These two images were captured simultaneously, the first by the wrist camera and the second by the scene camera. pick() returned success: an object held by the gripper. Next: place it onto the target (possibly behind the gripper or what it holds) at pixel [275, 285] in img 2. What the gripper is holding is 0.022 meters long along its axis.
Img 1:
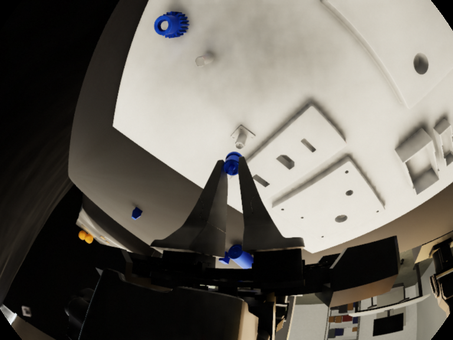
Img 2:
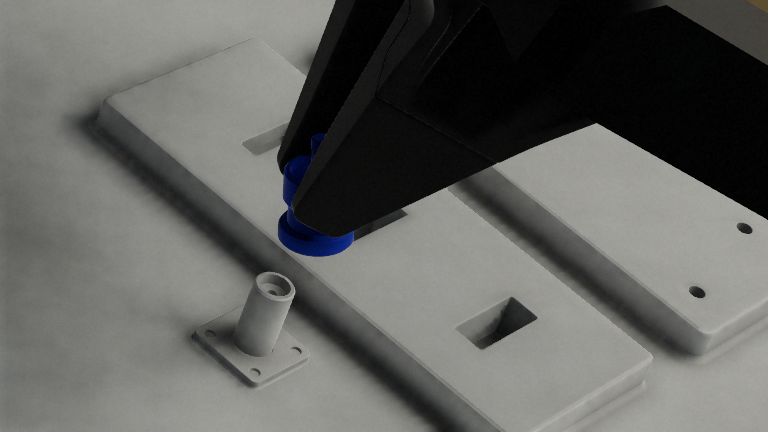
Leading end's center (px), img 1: (234, 159)
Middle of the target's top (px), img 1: (239, 146)
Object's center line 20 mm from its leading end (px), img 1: (230, 171)
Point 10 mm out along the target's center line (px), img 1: (236, 152)
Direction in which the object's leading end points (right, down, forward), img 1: [0.18, -0.46, 0.87]
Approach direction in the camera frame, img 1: [0.27, -0.66, 0.70]
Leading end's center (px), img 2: (315, 237)
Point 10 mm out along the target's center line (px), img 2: (290, 246)
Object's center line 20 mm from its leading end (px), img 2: (320, 147)
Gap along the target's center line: 14.4 mm
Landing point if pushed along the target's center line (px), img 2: (293, 293)
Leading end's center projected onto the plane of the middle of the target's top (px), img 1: (238, 149)
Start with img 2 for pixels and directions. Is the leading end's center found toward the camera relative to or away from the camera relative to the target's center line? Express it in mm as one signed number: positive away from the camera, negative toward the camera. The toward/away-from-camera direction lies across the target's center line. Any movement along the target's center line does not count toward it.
-0.2
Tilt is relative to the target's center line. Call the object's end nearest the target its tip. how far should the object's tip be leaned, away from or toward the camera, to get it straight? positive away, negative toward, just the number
+3°
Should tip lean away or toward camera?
away
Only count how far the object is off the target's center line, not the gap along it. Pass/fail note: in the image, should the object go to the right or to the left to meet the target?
To the left
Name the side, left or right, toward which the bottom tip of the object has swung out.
right
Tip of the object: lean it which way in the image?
Left
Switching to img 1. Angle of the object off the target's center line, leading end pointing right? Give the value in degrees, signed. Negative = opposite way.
-1
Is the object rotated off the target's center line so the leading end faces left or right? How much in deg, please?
Left, 1 degree
